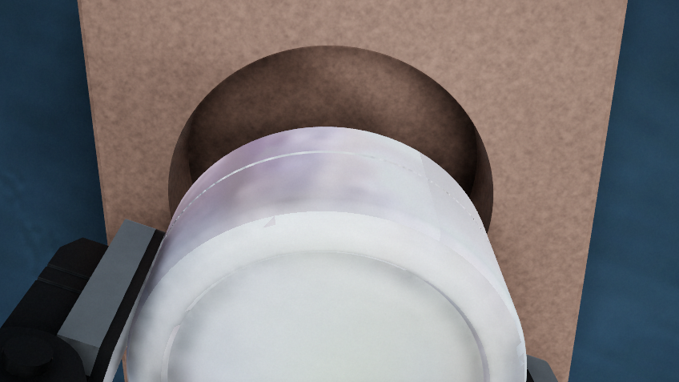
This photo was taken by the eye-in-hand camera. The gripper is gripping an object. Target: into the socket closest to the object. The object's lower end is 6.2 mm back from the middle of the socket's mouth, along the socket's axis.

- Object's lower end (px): (325, 273)
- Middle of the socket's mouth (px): (328, 203)
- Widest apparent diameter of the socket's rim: 325 px
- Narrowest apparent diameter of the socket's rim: 291 px
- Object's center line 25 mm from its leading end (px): (324, 362)
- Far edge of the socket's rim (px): (320, 337)
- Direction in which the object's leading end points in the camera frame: [0.05, -0.40, 0.92]
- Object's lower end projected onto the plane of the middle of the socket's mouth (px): (326, 256)
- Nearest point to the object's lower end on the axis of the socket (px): (327, 219)

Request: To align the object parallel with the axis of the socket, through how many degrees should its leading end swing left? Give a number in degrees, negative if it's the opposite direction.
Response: -1

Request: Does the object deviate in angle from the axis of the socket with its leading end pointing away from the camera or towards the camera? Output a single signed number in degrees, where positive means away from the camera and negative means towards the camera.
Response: -1

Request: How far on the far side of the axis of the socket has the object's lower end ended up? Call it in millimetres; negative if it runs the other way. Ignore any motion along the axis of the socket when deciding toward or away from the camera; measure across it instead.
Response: +11.3

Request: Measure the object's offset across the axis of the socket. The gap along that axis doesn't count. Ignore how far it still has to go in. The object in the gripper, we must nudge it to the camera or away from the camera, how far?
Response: To the camera, 11.3 mm.
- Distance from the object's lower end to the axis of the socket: 11.3 mm
